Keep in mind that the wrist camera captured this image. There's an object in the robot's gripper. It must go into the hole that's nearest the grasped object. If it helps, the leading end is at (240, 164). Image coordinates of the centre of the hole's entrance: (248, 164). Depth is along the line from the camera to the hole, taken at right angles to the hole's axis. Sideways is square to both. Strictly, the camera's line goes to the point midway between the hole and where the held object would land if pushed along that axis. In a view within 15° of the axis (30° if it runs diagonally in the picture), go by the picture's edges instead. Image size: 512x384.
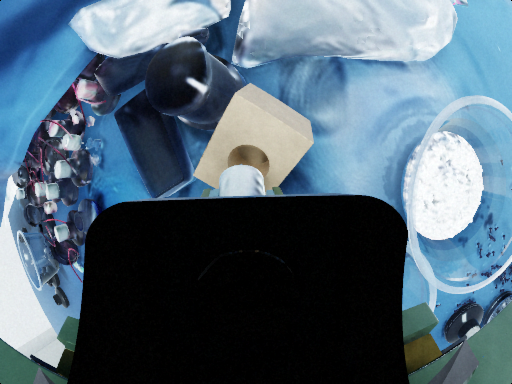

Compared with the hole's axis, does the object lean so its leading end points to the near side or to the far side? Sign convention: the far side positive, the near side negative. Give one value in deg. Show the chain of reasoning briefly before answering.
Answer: Leading end at (240, 164)
20 mm back along its center line: (241, 189)
If it were straight, that would be at (232, 183)
The difference has a component of 3.1 px to the far side
At about 1.54 px/mm, that's 3.1 / 1.54 = 2.0 mm
Its back end leans asin(2.0 / 20) = 6° that way, so its leading end points to the near side
So: -6

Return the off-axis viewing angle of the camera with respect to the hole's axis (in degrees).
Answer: 31

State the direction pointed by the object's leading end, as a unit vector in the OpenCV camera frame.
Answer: [-0.07, -0.74, 0.67]

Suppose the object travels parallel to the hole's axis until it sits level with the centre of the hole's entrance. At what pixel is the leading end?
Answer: (241, 163)
